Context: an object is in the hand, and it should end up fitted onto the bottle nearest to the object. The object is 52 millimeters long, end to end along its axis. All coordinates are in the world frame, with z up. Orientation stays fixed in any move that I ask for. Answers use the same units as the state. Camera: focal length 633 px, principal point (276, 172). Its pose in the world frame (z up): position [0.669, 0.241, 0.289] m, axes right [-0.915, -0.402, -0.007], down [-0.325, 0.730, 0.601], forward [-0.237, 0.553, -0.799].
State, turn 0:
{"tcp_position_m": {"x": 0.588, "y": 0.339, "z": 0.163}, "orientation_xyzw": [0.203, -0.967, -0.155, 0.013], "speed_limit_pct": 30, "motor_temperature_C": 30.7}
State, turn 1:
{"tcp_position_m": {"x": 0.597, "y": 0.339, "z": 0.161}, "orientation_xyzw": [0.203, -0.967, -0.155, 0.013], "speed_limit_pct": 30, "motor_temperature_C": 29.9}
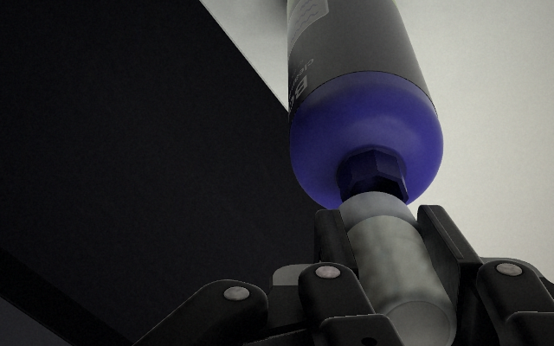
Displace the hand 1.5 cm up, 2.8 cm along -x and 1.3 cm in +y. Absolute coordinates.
{"x": 0.569, "y": 0.352, "z": 0.176}

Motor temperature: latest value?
29.9 C

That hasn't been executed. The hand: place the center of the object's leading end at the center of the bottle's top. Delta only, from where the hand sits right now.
{"x": 0.000, "y": -0.004, "z": -0.011}

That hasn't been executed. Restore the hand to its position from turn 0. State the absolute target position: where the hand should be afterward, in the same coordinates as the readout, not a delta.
{"x": 0.588, "y": 0.339, "z": 0.163}
